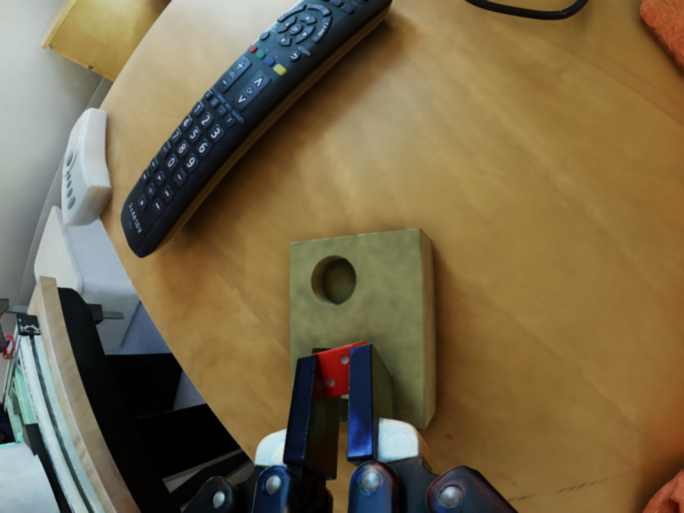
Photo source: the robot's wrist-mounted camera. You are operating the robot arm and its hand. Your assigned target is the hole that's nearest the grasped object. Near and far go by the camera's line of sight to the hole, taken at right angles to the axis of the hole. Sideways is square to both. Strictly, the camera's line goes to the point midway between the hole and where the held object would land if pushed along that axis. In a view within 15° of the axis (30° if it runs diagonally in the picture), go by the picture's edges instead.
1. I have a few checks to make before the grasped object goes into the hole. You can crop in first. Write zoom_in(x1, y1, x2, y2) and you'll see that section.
zoom_in(280, 290, 440, 450)
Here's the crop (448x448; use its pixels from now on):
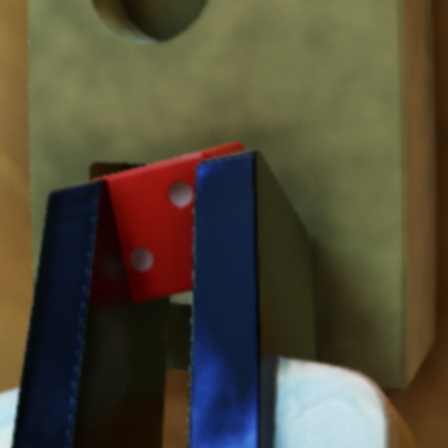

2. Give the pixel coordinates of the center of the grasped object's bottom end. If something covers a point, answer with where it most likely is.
(203, 211)

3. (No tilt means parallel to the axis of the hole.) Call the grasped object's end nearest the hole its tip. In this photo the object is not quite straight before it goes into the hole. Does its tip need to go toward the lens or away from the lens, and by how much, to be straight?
Toward the lens, 4°

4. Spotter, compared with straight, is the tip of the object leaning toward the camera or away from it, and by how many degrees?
Away from the camera, 4°

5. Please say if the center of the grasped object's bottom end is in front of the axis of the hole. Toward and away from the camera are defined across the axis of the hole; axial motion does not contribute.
yes

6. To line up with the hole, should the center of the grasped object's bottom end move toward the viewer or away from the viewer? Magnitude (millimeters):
9 mm away

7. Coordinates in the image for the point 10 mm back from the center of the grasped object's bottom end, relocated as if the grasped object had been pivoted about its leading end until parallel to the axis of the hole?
(171, 224)

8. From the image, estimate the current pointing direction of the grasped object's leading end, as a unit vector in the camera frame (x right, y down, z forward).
[0.34, 0.15, 0.93]

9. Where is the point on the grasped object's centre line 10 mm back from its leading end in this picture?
(177, 223)

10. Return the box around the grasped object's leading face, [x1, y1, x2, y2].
[134, 139, 275, 280]

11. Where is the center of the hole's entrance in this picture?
(152, 233)

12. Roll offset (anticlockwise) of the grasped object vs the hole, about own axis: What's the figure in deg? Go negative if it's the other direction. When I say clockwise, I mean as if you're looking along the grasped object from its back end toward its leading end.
15

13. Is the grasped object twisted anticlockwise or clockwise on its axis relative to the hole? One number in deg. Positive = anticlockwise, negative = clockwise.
15

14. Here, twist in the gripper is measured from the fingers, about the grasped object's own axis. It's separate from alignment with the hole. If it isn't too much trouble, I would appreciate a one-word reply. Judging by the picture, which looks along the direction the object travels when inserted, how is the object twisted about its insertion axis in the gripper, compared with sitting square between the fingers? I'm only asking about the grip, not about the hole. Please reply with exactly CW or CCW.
CCW

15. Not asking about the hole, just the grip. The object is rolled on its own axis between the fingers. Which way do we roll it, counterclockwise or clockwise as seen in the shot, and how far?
Clockwise, 3°

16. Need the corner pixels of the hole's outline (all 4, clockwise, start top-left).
(89, 161), (217, 166), (219, 306), (92, 294)

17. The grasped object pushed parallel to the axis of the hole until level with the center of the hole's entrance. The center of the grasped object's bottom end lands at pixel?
(209, 209)
